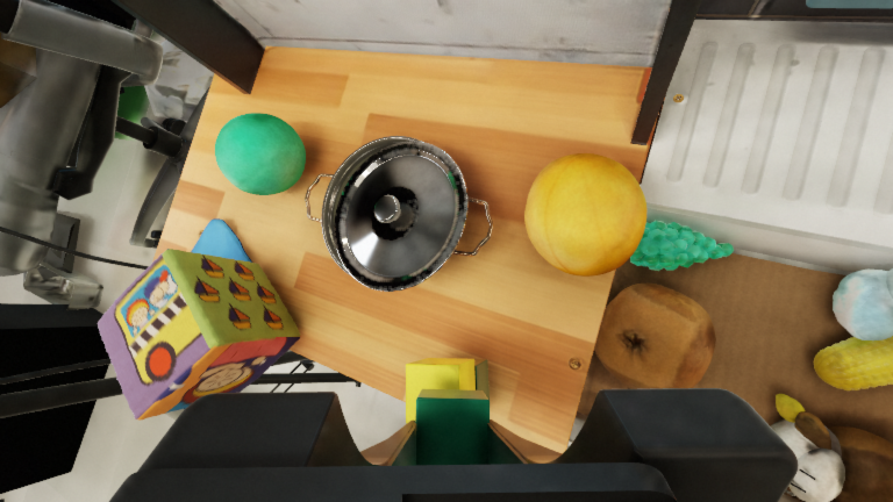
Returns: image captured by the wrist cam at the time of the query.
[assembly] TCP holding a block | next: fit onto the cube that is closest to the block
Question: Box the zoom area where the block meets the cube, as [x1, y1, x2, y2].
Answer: [390, 290, 600, 500]
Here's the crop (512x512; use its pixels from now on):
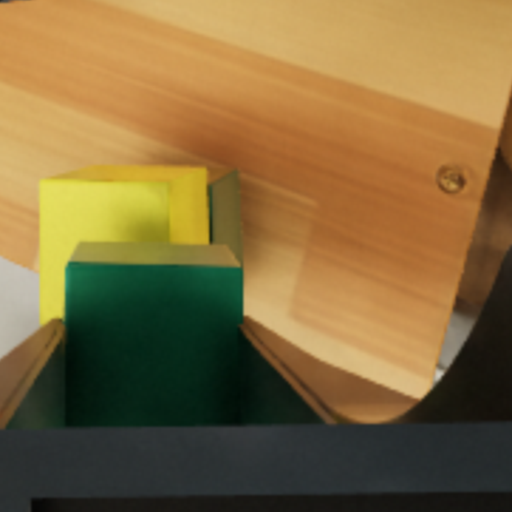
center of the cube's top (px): [102, 255]
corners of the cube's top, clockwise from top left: [36, 179], [169, 181], [174, 339], [38, 328]
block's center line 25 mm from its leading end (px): [152, 356]
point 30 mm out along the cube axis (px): [37, 292]
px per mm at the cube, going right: 4.5
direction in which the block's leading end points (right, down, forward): [0.00, 0.24, 0.97]
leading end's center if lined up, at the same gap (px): [85, 265]
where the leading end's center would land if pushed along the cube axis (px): [165, 310]
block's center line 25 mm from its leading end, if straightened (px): [100, 366]
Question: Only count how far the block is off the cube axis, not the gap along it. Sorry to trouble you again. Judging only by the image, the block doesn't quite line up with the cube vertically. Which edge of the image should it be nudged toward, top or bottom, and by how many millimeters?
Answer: Top, 9.4 mm
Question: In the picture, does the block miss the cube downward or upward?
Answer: It misses downward in the picture.
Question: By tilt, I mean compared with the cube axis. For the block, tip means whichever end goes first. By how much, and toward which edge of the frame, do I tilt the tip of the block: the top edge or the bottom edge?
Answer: 5° toward the top edge
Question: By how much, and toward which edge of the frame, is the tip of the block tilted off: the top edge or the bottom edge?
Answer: 5° toward the bottom edge
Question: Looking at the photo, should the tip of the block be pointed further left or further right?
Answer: It should be pointed further right.
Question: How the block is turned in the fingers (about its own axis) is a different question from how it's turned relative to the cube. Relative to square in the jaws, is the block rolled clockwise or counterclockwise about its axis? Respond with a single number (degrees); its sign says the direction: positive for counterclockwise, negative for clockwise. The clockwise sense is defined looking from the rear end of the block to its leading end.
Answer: -2
